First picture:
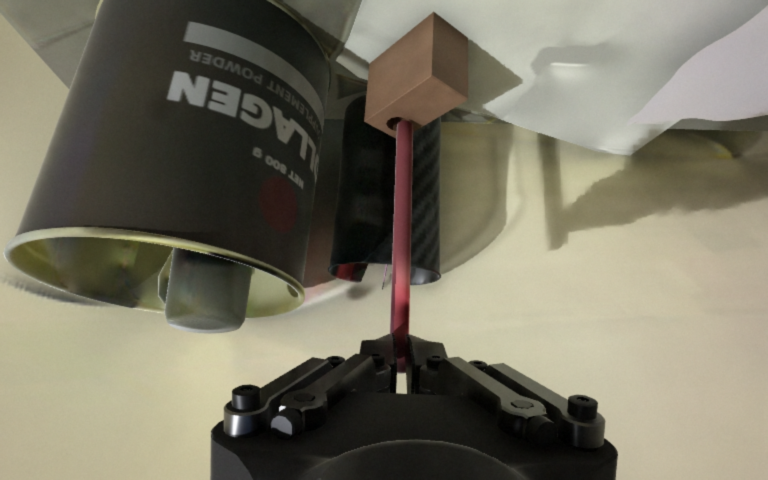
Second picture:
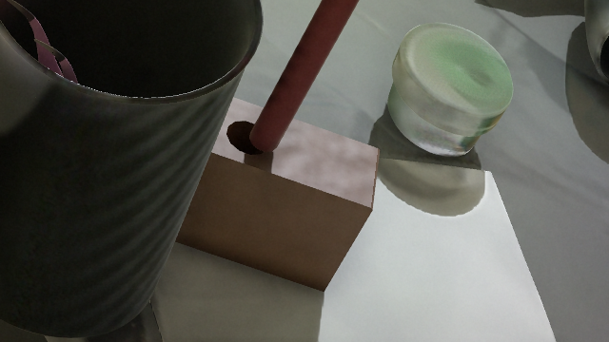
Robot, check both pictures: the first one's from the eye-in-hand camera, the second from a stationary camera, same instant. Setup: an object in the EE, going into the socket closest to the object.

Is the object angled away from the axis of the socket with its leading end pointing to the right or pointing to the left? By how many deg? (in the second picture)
1° left

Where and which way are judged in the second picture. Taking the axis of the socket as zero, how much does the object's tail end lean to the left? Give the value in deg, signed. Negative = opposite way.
-1

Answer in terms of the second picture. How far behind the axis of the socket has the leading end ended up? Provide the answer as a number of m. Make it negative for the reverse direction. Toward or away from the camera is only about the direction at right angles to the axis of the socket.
0.000
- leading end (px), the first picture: (405, 124)
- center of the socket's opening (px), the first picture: (398, 124)
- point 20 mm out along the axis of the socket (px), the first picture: (396, 156)
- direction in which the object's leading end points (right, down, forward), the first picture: [0.04, -0.92, 0.38]
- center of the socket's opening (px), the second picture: (248, 137)
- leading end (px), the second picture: (262, 142)
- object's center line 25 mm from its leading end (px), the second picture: (293, 85)
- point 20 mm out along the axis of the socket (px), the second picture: (271, 90)
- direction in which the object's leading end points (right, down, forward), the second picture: [-0.37, 0.63, 0.68]
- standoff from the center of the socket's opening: 0.001 m
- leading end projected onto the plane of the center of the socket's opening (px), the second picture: (260, 145)
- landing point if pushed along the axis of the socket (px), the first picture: (405, 122)

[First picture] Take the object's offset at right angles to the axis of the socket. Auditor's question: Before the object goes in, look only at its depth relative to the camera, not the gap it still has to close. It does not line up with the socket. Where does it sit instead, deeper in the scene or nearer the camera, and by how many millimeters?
Nearer the camera, 2 mm

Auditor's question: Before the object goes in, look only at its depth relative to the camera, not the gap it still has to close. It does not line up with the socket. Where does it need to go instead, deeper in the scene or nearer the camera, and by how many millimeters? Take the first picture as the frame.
Deeper in the scene, 2 mm
